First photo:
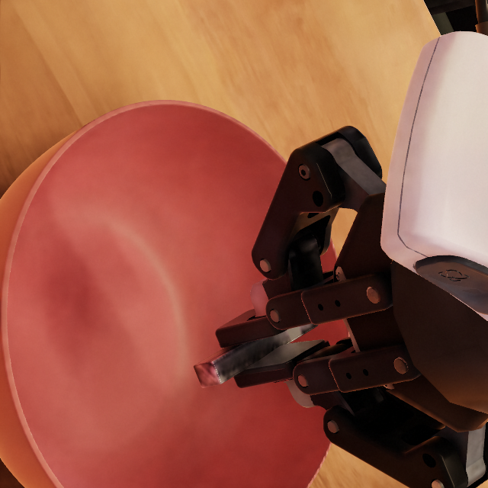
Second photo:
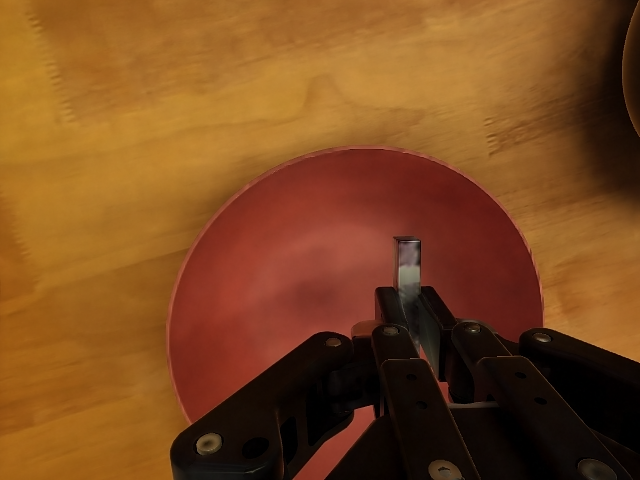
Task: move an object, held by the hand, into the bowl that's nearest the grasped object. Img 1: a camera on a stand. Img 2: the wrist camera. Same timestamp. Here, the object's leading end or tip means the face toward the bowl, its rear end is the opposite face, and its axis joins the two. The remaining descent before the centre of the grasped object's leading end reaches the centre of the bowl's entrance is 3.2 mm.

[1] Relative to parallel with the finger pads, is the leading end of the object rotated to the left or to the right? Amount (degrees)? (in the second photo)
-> 2.3° left
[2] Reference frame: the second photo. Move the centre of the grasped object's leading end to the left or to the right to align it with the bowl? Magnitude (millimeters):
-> 16.0 mm left
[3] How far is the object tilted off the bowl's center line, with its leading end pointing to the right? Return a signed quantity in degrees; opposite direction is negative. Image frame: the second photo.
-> 4.0
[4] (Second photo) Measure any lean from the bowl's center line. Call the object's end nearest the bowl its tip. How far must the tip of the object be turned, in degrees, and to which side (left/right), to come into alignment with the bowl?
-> 4.0 degrees, left
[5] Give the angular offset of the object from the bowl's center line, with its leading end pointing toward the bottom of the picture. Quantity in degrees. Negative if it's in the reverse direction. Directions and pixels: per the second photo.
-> 0.6
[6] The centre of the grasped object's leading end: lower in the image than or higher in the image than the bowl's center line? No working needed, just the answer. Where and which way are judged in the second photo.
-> Higher
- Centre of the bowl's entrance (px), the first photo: [192, 326]
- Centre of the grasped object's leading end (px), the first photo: [246, 347]
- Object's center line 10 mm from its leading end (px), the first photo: [264, 344]
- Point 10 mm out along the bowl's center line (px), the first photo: [210, 324]
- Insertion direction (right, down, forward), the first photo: [-0.68, 0.11, 0.72]
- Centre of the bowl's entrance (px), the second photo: [364, 342]
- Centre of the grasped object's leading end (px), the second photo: [403, 301]
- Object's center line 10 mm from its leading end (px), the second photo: [409, 308]
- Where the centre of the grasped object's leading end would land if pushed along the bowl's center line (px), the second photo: [401, 298]
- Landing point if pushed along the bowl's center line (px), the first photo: [241, 348]
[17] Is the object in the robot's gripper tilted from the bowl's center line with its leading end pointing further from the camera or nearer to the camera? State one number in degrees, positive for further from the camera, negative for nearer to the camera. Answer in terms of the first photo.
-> 0.5
